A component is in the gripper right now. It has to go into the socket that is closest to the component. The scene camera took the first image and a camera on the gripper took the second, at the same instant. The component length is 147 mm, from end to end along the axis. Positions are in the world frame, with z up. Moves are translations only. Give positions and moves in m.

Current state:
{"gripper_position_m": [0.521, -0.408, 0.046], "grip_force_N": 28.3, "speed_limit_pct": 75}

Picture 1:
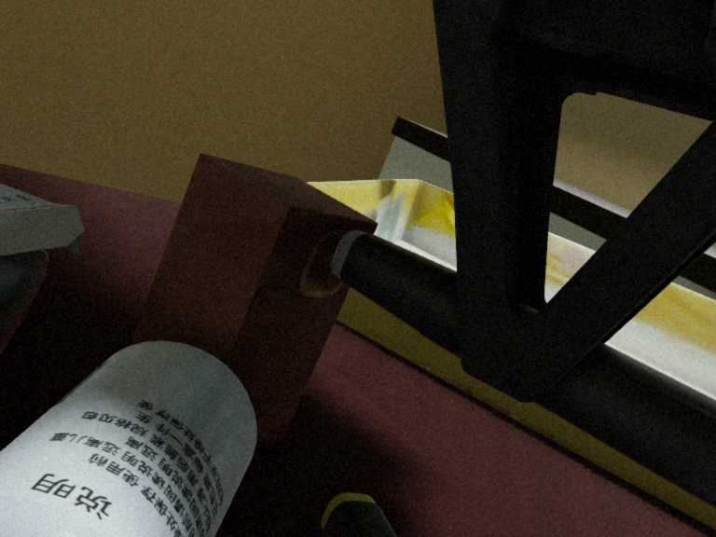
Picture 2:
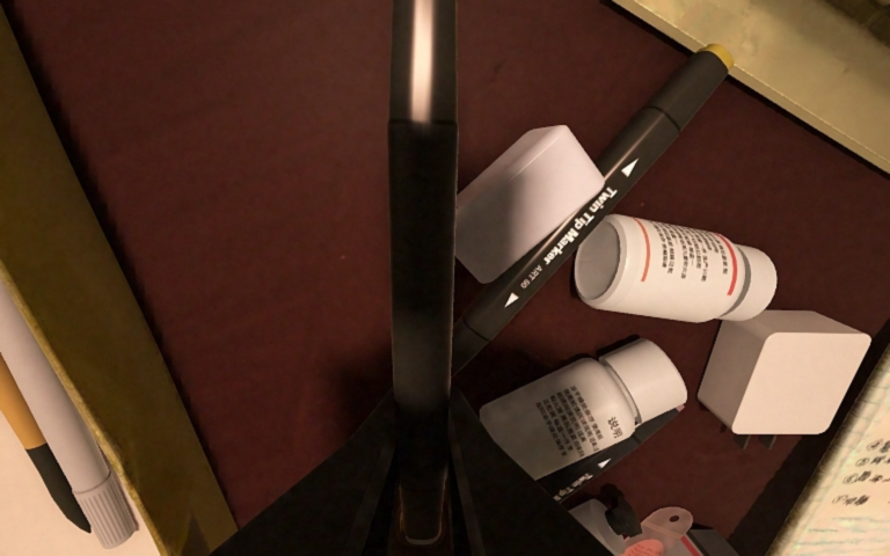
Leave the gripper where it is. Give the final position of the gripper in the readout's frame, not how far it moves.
[0.521, -0.408, 0.046]
